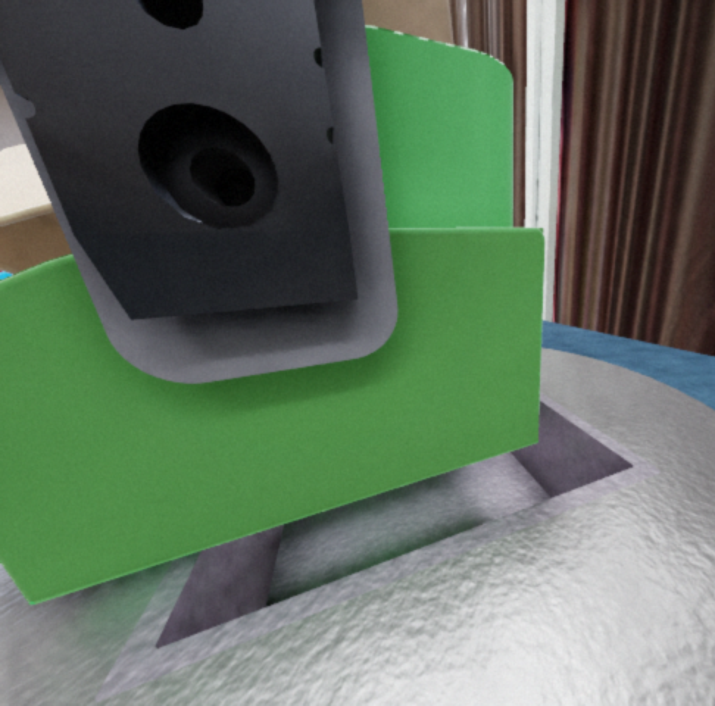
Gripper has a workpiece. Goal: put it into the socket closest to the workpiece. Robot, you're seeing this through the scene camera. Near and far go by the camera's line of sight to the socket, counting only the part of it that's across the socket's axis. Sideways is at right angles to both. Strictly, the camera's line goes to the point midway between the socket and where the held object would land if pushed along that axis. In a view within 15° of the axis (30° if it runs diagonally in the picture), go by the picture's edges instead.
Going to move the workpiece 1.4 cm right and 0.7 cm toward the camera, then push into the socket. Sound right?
Yes. It's already straight, so go ahead.
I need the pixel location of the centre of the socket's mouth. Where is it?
(411, 422)
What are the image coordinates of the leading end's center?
(344, 408)
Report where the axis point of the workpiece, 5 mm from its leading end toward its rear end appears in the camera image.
(340, 388)
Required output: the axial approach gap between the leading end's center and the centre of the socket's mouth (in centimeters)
0.3
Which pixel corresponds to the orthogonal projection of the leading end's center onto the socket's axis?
(409, 409)
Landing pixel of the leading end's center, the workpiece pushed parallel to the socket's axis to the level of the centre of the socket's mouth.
(347, 421)
